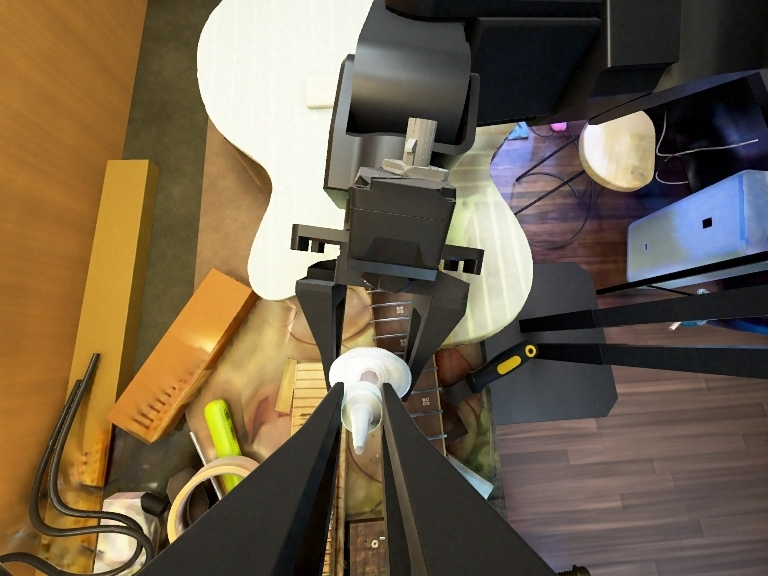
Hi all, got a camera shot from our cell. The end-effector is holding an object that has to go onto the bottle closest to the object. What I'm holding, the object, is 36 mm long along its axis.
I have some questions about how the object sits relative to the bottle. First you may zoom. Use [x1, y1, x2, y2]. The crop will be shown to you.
[290, 350, 410, 470]
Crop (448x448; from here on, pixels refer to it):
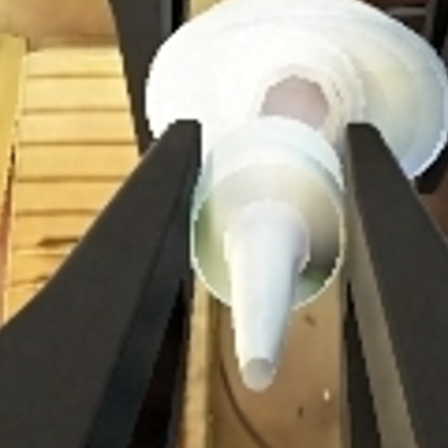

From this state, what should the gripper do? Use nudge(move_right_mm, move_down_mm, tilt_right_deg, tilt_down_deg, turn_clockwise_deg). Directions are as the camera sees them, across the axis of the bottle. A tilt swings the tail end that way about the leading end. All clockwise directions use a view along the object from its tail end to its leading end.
nudge(2.5, -6.0, 0, -8, 0)

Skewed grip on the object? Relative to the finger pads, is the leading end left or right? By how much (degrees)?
0 degrees

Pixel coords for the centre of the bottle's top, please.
(295, 112)

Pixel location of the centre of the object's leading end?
(271, 193)

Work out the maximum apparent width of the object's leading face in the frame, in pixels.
154

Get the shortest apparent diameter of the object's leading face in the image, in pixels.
148

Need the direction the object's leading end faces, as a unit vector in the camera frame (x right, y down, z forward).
[-0.05, 0.06, 1.00]

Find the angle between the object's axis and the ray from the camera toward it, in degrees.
20

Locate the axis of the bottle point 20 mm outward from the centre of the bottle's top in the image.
(294, 138)

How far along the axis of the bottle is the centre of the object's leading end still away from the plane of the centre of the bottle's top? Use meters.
Can't tell exactly from nearly end-on: about 0.0100 to 0.0250 m. A look from the side would settle it.

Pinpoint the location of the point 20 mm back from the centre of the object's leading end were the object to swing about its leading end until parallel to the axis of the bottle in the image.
(264, 242)

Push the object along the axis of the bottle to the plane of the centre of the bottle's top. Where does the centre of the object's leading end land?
(275, 161)
